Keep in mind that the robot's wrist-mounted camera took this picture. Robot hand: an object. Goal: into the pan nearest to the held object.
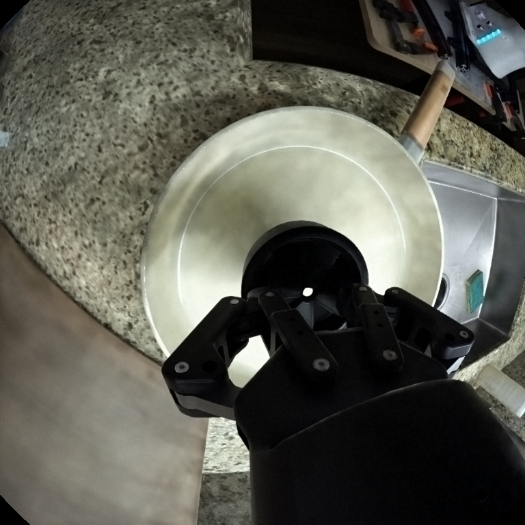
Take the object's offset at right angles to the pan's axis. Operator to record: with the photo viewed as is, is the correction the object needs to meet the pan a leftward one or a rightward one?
Rightward
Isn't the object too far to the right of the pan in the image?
No
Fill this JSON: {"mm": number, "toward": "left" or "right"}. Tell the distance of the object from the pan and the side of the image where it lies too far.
{"mm": 24.1, "toward": "left"}
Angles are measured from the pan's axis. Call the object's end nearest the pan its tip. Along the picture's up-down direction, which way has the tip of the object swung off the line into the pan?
Upward
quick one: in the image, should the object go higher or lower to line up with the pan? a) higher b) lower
b
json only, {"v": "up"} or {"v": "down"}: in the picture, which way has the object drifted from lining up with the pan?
{"v": "up"}
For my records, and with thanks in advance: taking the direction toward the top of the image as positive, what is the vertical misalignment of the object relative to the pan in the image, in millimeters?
+12.8 mm
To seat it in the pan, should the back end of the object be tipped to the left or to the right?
right
